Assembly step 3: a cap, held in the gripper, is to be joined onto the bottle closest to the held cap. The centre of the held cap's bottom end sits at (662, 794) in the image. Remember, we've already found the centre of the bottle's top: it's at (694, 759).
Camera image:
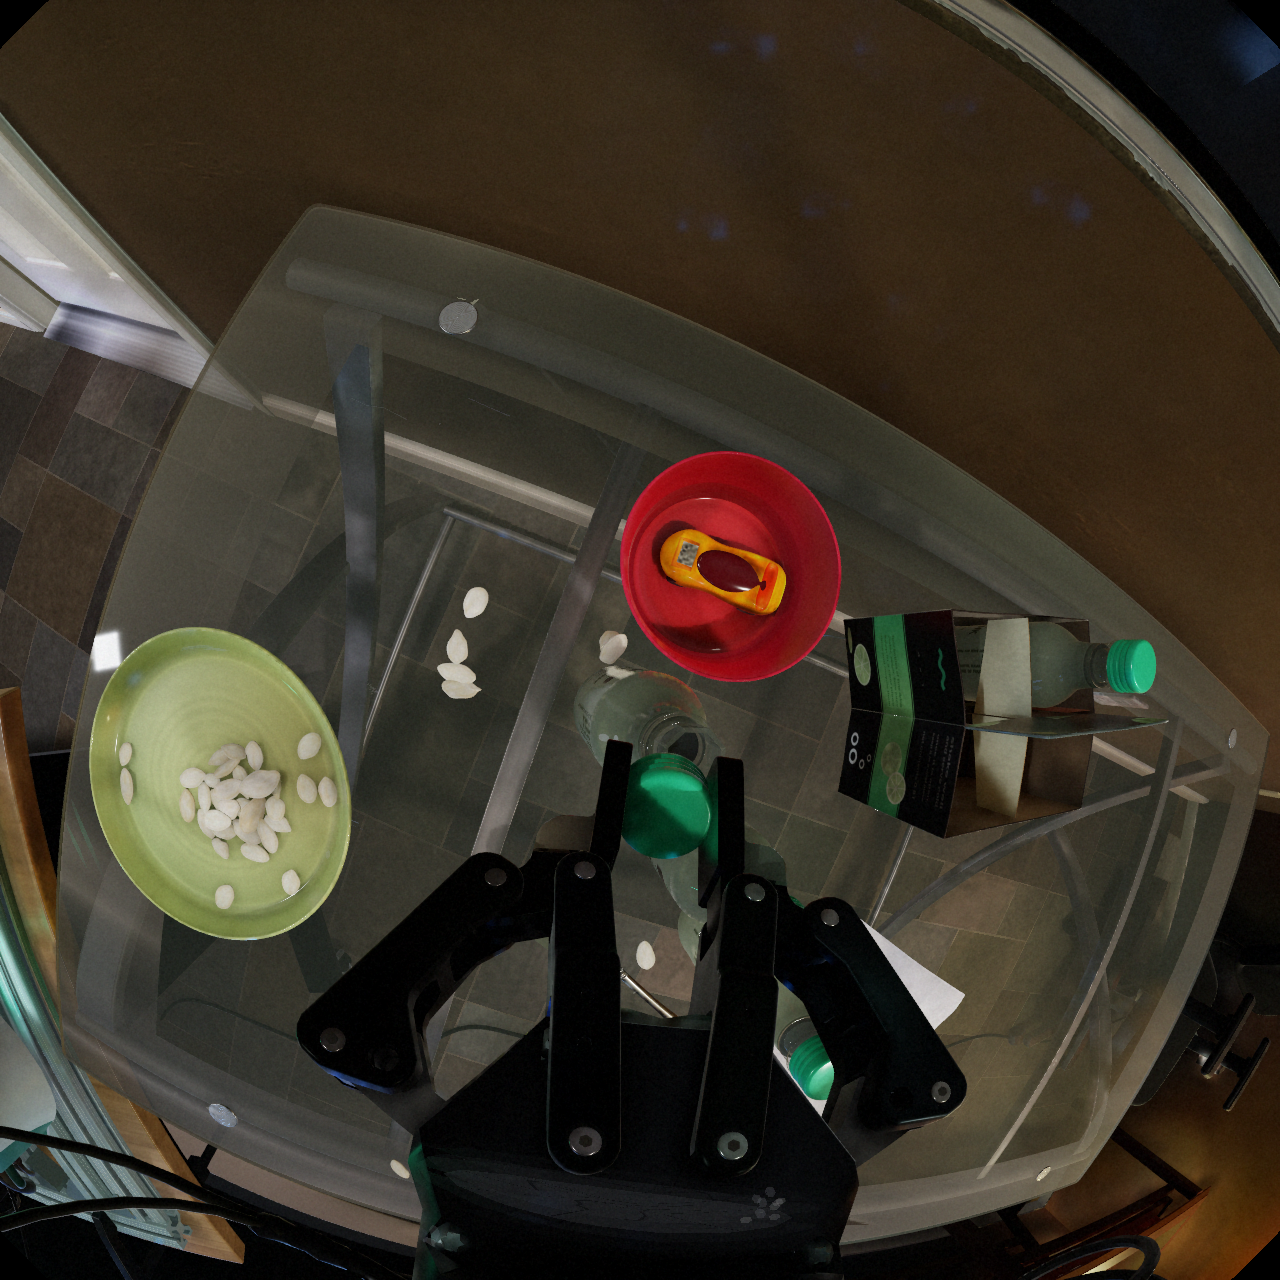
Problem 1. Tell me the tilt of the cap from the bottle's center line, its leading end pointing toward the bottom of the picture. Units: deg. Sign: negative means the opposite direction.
-9
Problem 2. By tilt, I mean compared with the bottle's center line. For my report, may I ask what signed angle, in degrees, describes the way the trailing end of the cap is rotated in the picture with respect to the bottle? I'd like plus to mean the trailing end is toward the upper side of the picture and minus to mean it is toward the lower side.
-9°
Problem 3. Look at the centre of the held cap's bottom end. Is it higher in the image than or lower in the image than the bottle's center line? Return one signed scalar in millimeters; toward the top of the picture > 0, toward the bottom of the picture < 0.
-8.3
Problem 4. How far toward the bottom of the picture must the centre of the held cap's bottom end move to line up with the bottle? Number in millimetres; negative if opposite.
-8.3
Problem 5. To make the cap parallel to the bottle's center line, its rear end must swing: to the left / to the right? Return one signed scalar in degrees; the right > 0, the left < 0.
9
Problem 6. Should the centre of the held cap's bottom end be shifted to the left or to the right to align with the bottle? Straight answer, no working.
right
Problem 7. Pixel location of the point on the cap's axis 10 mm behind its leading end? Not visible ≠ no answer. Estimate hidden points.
(664, 807)
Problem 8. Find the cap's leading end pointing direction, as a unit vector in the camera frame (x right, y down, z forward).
[-0.02, -0.13, 0.99]
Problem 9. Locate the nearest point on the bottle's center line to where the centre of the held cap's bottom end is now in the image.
(700, 763)
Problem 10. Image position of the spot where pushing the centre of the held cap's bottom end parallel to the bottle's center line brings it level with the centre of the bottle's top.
(657, 789)
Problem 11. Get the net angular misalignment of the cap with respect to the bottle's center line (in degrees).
13
